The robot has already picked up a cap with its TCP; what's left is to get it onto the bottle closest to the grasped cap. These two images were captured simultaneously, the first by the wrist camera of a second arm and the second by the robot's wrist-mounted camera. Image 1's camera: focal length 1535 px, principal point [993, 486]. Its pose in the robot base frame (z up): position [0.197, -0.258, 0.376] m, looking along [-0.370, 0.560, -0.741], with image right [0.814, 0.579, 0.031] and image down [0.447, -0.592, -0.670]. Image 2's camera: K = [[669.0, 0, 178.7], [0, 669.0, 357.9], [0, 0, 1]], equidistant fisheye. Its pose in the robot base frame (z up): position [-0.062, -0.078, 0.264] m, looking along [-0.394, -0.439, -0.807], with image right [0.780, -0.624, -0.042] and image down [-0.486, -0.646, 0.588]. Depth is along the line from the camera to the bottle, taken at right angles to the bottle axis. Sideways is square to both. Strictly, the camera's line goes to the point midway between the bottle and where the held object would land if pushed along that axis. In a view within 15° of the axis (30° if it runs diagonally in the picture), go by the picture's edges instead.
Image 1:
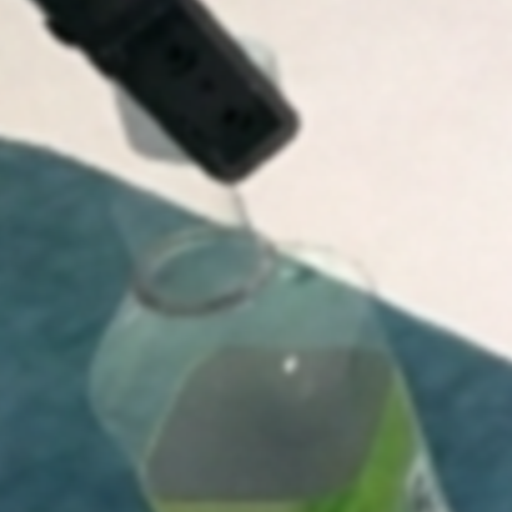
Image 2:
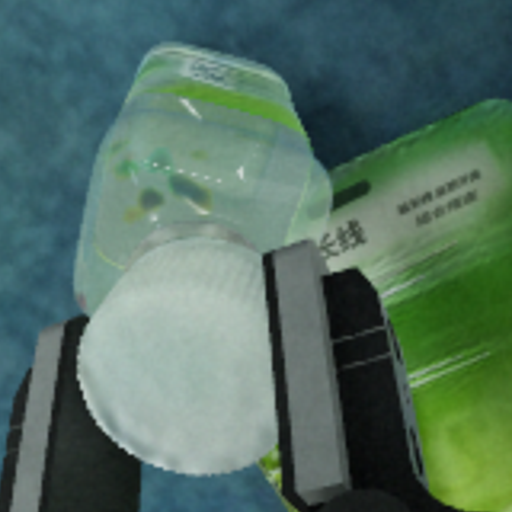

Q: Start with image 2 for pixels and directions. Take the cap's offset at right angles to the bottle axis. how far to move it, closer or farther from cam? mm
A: farther, 13.4 mm
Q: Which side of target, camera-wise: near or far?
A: Near.
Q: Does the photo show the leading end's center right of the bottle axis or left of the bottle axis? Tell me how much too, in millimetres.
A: right, 2.4 mm
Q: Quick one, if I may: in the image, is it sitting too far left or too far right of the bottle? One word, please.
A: right
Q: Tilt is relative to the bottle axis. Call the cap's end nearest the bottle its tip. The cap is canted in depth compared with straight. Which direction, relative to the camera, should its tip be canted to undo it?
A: Toward the camera
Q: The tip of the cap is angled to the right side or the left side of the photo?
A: It is angled to the right side.
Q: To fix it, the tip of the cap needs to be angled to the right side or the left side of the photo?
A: It needs to be angled to the left side.
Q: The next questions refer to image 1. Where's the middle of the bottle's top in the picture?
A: [203, 266]
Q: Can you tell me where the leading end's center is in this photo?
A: [210, 134]
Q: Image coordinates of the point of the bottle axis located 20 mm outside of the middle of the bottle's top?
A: [172, 196]
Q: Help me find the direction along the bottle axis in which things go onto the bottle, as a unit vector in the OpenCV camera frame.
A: [-0.03, 0.67, 0.74]
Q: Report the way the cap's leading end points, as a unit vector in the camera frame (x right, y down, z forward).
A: [-0.07, 0.81, 0.58]
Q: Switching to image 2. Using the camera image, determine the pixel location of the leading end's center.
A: [207, 331]
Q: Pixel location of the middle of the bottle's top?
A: [195, 289]
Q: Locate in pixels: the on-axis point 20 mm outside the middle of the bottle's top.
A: [193, 342]
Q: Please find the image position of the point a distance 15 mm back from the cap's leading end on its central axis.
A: [186, 380]
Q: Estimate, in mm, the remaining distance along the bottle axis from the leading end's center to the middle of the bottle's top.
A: 36.2 mm
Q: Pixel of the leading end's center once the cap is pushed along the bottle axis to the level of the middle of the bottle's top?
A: [208, 234]
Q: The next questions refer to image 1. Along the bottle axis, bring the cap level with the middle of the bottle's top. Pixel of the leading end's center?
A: [264, 264]
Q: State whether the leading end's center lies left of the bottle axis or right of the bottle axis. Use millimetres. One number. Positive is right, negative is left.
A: +12.2
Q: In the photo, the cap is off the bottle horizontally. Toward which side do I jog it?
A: The left side
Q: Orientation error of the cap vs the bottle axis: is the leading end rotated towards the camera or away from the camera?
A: towards
